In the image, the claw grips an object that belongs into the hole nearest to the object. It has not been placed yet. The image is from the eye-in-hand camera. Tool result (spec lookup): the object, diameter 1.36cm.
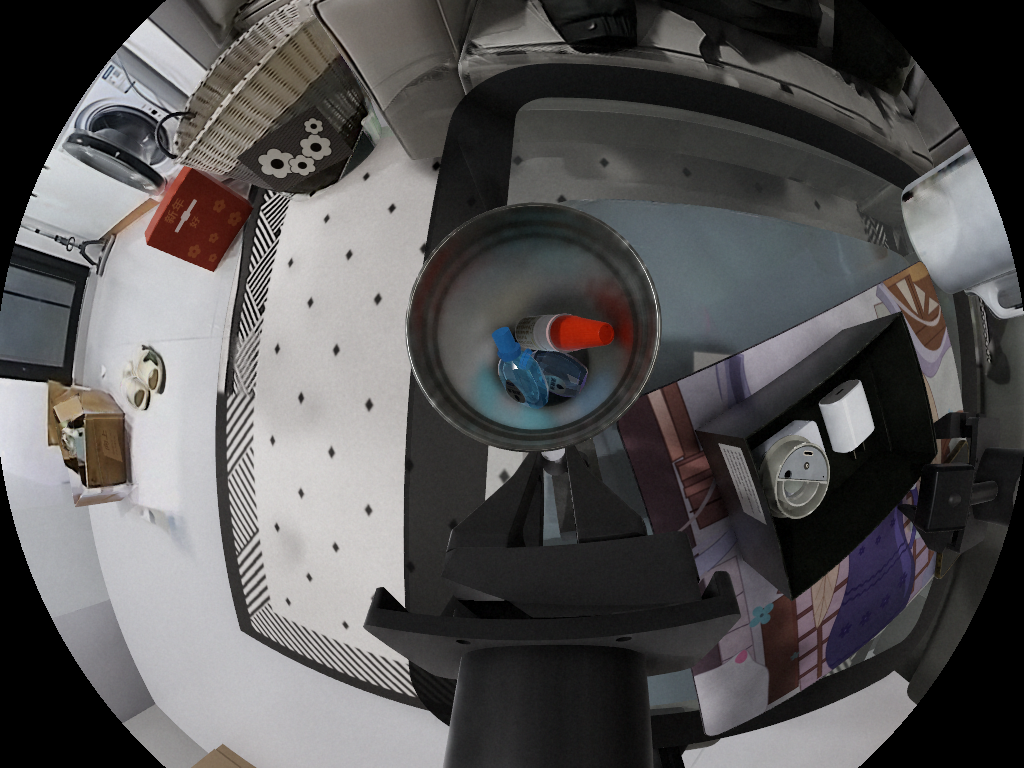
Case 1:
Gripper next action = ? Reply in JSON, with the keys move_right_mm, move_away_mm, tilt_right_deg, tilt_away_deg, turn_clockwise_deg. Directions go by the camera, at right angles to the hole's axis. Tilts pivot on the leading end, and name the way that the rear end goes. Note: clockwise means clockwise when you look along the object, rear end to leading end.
{"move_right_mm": 10.1, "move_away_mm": 9.8, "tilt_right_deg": 1, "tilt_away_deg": 0, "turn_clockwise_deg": 0}
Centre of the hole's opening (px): [575, 462]
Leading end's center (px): [556, 463]
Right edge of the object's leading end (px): [569, 461]
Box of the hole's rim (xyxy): [562, 450, 589, 474]
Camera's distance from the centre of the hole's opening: 20.4 cm
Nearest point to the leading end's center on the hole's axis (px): [573, 442]
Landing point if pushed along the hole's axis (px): [560, 481]
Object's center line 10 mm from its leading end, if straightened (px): [554, 454]
